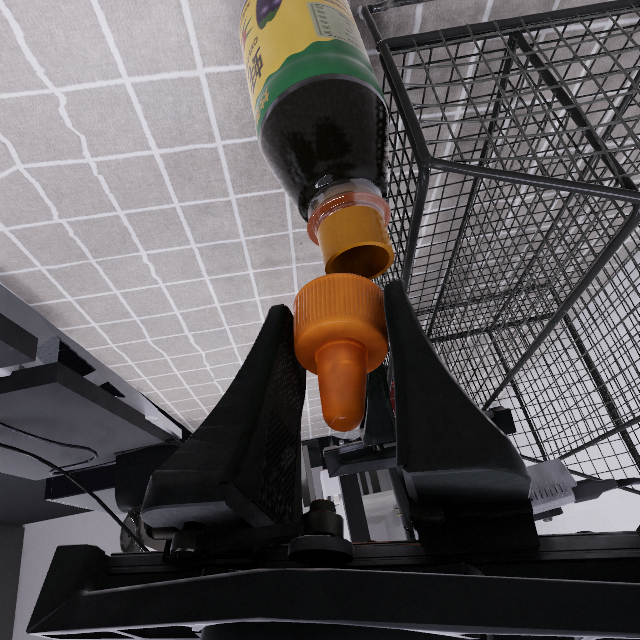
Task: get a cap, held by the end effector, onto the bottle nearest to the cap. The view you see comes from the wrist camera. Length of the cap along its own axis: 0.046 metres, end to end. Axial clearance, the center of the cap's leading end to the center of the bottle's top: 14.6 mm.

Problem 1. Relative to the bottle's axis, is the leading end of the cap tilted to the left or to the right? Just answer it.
Right

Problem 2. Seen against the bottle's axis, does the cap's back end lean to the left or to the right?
Left

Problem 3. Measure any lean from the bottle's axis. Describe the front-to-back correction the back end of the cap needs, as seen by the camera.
Leaning away from the camera

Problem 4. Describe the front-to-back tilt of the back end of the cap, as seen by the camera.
Leaning toward the camera

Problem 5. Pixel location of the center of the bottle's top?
[359, 264]

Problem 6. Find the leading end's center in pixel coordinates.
[339, 307]

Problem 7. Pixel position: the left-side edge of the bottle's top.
[325, 273]

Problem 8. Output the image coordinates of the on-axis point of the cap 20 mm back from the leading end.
[341, 352]

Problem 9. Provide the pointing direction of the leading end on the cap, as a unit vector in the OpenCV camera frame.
[0.00, -0.73, 0.69]

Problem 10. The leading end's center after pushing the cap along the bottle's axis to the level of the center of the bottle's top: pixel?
[331, 272]

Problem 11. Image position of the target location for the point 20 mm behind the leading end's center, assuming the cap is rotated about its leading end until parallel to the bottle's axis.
[352, 360]
